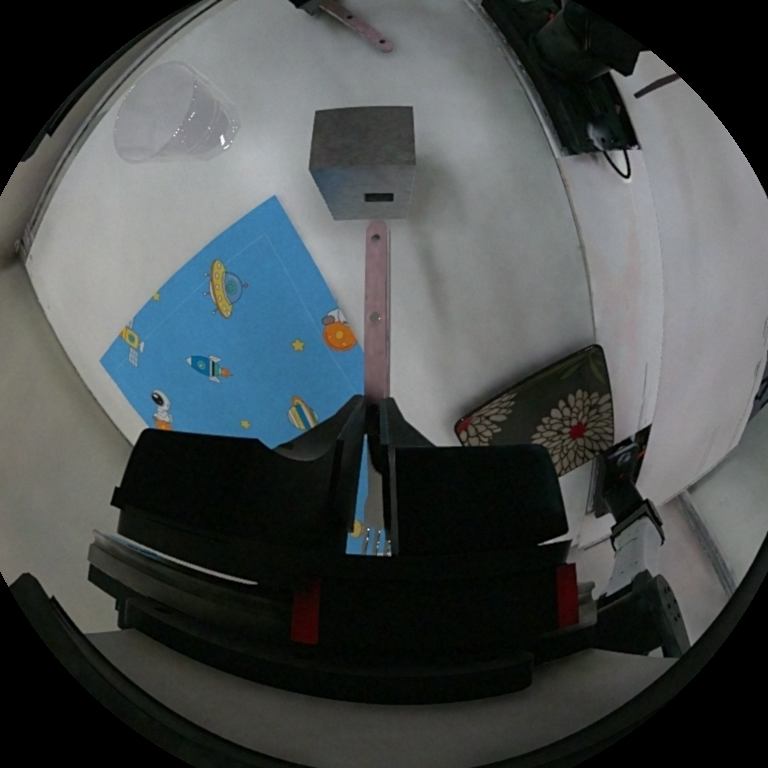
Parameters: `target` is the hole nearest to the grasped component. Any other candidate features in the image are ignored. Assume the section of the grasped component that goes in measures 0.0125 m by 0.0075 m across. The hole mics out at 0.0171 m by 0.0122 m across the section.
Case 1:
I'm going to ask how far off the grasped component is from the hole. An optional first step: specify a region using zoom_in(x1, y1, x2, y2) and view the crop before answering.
zoom_in(320, 170, 450, 300)
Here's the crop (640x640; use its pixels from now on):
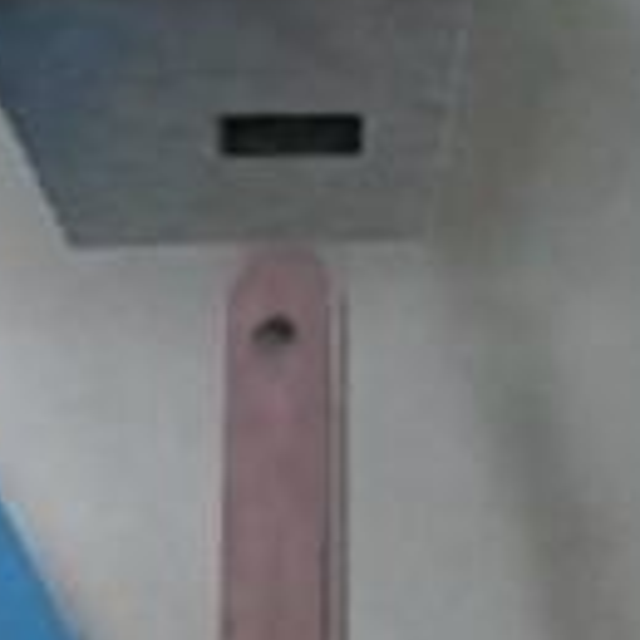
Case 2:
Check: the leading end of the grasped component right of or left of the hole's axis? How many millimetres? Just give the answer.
left, 0.1 mm
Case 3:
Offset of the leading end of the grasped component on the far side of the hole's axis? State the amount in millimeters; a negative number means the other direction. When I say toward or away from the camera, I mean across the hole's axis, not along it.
3.6
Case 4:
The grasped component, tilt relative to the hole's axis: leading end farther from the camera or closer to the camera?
farther
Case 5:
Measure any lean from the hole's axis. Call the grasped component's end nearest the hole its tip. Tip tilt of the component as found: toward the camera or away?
As found, the tip is tilted 12.2° away from the camera.
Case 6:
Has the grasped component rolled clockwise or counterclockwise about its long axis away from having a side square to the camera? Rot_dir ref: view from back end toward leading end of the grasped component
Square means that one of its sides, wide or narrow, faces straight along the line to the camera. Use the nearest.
counterclockwise
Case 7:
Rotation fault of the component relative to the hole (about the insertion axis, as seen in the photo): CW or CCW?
CCW
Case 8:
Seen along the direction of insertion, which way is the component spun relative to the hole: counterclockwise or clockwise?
It's spun counterclockwise.
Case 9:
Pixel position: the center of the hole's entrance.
[289, 135]
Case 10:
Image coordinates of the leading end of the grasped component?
[288, 266]
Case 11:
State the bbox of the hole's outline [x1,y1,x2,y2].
[210, 112, 364, 158]
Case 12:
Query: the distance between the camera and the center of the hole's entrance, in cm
17.9 cm
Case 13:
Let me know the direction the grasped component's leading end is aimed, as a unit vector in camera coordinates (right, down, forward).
[0.00, -1.00, 0.04]
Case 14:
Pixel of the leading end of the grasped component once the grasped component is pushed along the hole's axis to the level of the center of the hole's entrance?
[288, 148]
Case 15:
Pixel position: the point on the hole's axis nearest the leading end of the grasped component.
[288, 255]
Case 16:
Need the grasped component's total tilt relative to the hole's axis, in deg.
12.2 degrees
